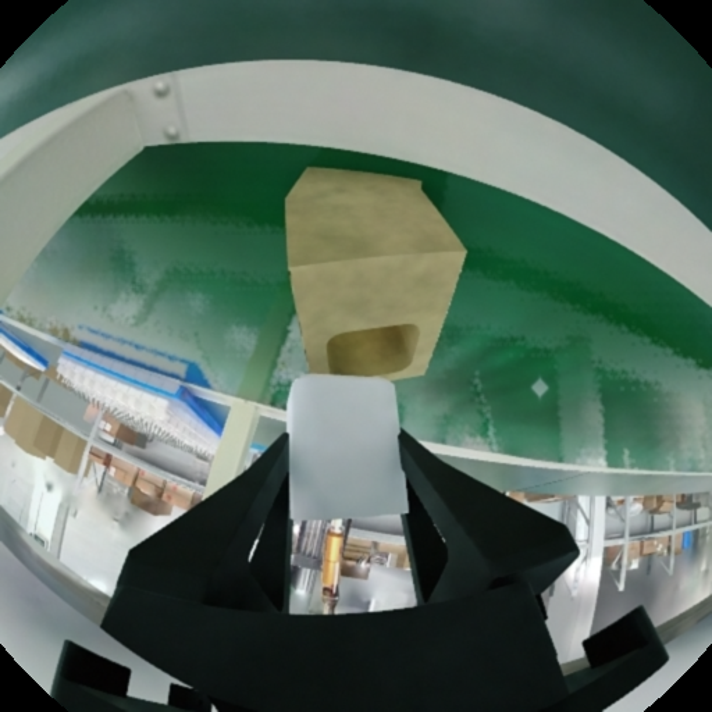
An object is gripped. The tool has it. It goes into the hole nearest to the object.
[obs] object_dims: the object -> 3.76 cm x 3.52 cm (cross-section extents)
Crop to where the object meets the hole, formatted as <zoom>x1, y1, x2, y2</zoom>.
<zoom>170, 270, 510, 610</zoom>
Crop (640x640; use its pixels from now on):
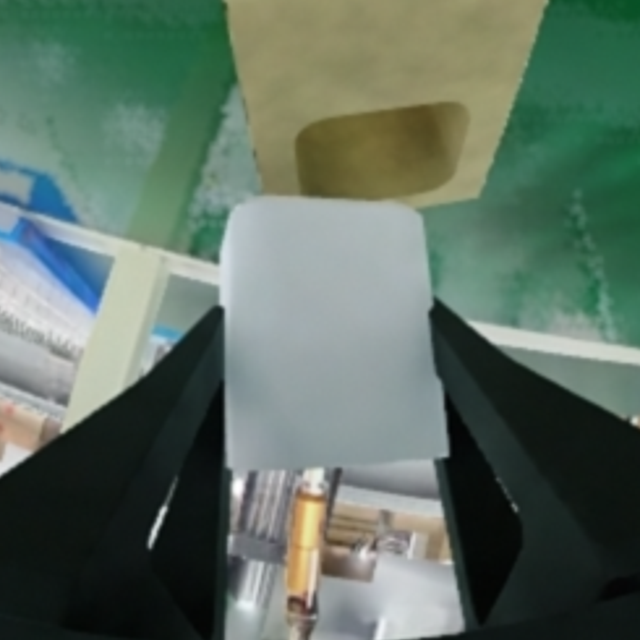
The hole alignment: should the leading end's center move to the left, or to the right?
Right
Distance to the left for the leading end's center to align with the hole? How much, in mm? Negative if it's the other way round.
-17
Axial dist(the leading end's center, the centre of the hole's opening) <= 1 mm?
No
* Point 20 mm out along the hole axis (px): (402, 237)
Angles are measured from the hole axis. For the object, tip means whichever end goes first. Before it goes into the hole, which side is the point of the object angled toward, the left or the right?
It's angled toward the right.
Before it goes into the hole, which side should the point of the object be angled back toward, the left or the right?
It should be angled back toward the left.
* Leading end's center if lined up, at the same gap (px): (398, 222)
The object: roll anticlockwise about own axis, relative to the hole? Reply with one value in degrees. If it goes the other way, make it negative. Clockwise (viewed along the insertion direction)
-15
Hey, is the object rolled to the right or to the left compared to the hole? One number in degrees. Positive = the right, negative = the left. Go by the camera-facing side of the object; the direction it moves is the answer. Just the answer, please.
15
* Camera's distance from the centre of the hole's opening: 13.5 cm
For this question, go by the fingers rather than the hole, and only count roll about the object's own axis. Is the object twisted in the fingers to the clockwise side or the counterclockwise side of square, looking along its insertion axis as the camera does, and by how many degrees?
the clockwise side, 15 degrees
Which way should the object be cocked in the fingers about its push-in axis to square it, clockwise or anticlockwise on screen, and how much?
anticlockwise, 15°
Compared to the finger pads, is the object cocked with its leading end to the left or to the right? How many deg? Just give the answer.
0 deg
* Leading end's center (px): (315, 230)
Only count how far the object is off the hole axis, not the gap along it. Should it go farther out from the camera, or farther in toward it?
Farther out from the camera, 5 mm.
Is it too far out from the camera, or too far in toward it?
Too far in toward the camera, 5 mm.
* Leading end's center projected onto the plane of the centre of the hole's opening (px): (304, 165)
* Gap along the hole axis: 16 mm
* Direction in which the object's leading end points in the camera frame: [-0.07, -0.88, 0.47]
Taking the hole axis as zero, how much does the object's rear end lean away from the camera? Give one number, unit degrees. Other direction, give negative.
5
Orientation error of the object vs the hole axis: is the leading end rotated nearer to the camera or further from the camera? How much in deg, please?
Nearer, 5 deg
